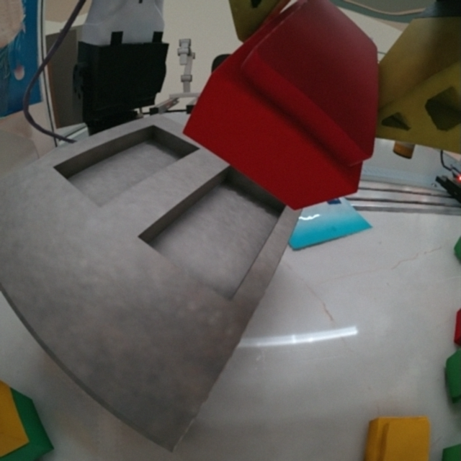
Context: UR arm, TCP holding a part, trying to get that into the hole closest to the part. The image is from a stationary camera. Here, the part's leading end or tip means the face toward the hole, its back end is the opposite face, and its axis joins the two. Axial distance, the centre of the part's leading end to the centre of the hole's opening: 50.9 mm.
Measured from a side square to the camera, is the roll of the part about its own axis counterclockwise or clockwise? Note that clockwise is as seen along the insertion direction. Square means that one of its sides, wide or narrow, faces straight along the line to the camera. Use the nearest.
Counterclockwise
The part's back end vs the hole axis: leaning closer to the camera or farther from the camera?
Closer
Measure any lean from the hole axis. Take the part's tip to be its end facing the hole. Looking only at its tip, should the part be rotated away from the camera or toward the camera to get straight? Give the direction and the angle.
Toward the camera, 31°
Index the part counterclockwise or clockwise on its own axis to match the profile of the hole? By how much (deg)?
Clockwise, 14°
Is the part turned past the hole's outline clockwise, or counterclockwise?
counterclockwise
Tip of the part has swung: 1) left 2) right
1
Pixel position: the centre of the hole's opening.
(230, 213)
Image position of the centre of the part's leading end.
(285, 94)
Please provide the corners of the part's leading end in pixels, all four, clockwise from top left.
(275, 28), (338, 80), (294, 211), (181, 133)
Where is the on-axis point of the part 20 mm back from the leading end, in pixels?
(331, 54)
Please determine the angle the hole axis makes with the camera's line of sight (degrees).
50°
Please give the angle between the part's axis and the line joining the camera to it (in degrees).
53°
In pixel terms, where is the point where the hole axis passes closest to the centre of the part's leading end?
(284, 93)
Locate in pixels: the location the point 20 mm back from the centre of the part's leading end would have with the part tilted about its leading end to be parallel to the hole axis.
(312, 36)
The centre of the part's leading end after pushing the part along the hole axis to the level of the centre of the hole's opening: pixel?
(230, 213)
